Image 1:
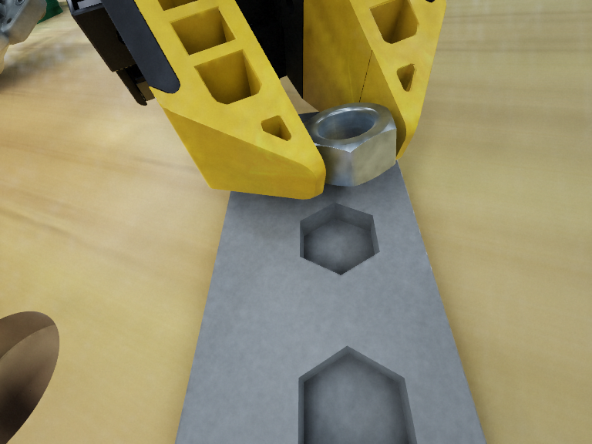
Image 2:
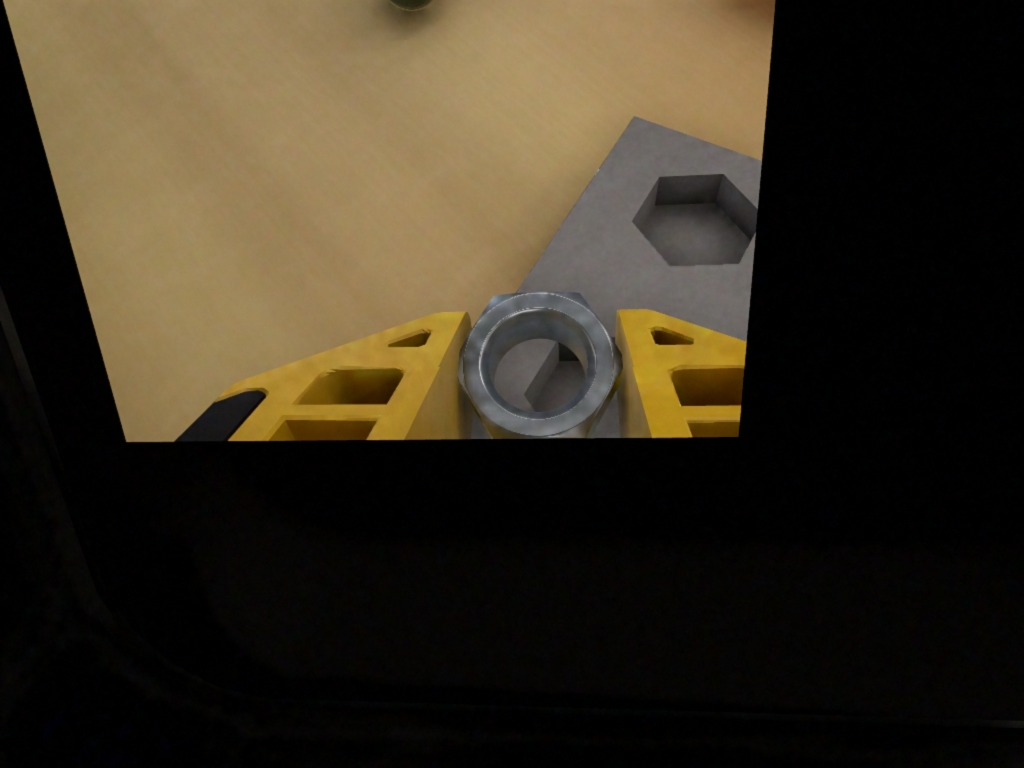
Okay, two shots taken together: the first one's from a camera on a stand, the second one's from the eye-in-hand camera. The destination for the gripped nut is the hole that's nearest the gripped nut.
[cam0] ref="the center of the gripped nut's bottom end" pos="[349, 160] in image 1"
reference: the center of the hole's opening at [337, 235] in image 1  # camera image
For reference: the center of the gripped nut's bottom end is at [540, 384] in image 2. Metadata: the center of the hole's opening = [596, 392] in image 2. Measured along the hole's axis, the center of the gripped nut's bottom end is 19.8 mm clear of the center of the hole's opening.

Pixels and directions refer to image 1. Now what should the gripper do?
Tilt the gripped nut's back end 6° right and 8° toward the camera, pivoting on its lower end. Move the gripped nut 4 mm left and 12 mm toward the camera. Then slide it straight in.
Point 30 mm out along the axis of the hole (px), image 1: [333, 162]
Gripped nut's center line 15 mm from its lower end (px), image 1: [343, 108]
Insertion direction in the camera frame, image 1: [0.15, 0.59, 0.79]
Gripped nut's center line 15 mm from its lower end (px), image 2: [536, 354]
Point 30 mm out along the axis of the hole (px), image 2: [603, 307]
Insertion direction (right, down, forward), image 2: [0.07, 0.44, 0.90]
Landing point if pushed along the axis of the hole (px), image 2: [544, 431]
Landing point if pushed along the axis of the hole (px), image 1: [349, 205]
